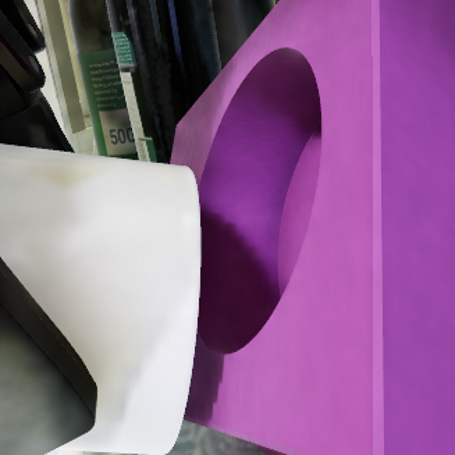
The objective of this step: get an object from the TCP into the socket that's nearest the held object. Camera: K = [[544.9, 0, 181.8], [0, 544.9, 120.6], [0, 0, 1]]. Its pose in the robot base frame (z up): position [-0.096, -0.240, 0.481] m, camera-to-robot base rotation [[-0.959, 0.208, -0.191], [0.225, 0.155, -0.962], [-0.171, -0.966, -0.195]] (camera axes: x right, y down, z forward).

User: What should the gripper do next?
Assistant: Swing the object's back end 7 deg up in the image and 8 deg towards the camera, pivoting on its leading end. Move the object 24.1 mm up in the image and 13.5 mm towards the camera. Then guide it straight in.

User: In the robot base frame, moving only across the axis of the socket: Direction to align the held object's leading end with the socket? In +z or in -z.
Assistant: +z

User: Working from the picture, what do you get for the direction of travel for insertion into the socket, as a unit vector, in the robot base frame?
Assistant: [-0.89, 0.04, -0.46]

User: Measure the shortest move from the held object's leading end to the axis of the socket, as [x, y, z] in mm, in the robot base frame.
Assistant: [-12.3, 5.6, 24.2]

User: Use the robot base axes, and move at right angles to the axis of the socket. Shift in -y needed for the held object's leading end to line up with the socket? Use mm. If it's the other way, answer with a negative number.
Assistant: -5.6

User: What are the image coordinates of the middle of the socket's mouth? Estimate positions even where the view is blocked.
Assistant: [241, 192]

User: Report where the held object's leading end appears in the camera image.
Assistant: [177, 299]

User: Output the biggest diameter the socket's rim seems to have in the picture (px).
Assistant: 313

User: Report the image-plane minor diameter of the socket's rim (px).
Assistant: 115

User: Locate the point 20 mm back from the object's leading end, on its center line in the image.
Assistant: [83, 291]

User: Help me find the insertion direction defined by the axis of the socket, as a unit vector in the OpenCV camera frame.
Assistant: [0.94, 0.26, 0.22]

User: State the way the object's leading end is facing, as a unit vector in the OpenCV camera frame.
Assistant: [0.98, 0.13, 0.12]

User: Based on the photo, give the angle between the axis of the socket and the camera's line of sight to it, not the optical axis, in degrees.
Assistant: 69

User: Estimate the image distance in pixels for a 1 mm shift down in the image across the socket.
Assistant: 4.9

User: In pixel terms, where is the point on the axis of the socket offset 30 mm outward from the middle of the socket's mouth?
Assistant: [97, 155]

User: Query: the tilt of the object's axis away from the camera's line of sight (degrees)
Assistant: 82

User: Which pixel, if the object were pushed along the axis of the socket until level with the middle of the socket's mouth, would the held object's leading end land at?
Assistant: [196, 303]

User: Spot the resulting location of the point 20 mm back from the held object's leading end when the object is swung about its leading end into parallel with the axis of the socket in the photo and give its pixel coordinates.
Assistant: [85, 281]

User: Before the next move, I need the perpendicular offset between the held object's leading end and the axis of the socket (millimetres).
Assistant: 27.7
